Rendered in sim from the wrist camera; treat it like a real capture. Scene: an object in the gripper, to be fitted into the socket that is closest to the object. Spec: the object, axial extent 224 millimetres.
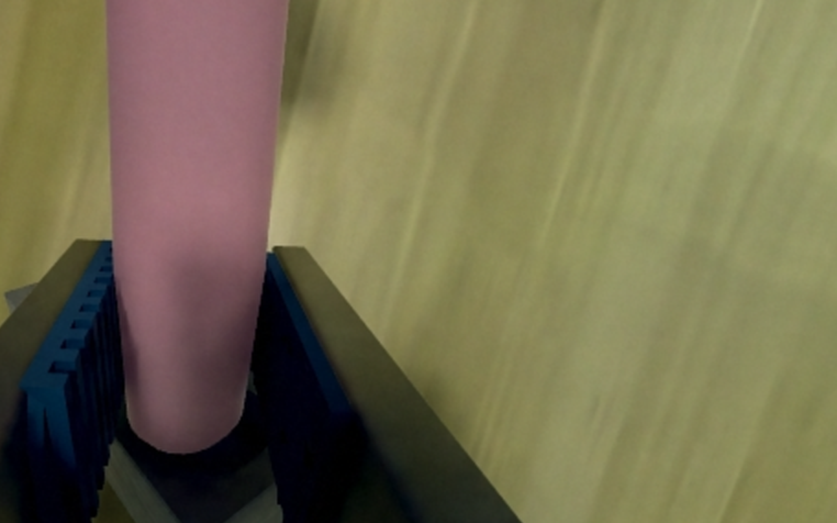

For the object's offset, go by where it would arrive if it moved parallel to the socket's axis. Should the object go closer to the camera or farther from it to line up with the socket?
Farther
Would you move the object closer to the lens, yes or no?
No
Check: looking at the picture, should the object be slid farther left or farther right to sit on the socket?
Farther right
